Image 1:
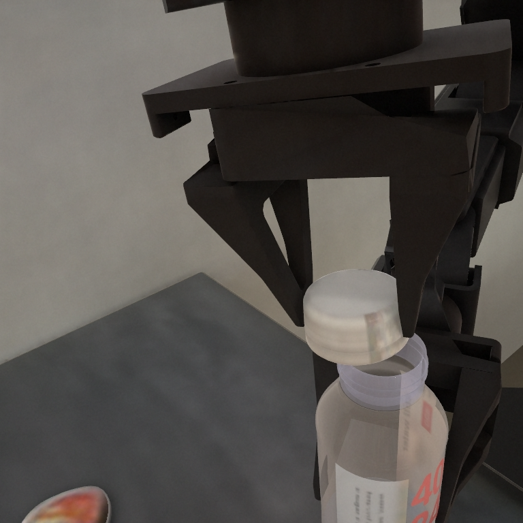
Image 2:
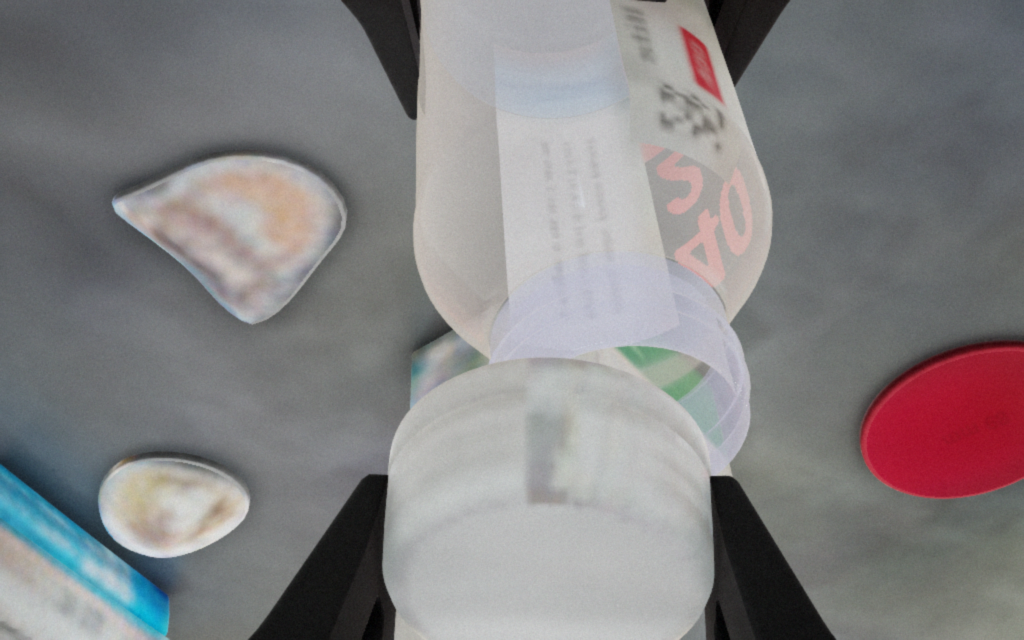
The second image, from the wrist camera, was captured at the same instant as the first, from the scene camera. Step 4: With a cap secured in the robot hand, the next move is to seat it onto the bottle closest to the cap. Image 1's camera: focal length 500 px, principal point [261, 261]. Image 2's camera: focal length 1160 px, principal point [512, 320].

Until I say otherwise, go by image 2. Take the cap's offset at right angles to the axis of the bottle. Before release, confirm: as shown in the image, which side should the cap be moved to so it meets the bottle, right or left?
Right

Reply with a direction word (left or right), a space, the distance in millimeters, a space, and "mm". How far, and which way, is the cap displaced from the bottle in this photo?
left 10.2 mm

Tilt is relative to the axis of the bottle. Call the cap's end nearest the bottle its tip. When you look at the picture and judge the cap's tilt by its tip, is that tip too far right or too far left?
The tip is too far right.

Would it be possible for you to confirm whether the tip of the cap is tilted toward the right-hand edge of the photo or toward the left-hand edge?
It is tilted toward the right-hand edge.

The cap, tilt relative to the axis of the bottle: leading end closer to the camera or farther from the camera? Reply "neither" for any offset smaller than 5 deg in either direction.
neither

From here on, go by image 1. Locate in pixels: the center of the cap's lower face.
[356, 333]

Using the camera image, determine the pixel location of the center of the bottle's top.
[381, 347]

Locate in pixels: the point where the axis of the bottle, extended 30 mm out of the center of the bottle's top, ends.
[383, 286]

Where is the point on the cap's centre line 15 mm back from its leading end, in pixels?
[353, 303]

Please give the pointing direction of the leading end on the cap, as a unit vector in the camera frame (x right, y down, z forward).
[0.17, 0.87, 0.46]

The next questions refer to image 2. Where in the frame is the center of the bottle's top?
[622, 433]

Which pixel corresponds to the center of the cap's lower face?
[549, 465]

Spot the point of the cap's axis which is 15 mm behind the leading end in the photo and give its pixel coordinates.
[547, 558]

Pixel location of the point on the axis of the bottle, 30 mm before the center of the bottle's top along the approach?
[651, 626]

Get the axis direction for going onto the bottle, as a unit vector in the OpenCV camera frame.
[-0.04, -0.68, 0.73]

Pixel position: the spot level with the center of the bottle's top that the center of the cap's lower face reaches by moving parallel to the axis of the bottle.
[546, 437]

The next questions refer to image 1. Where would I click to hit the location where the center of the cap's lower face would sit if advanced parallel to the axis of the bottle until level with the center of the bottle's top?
[357, 343]

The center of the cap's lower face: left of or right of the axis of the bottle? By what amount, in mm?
10.0 mm left

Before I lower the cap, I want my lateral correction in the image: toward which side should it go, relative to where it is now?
The right.
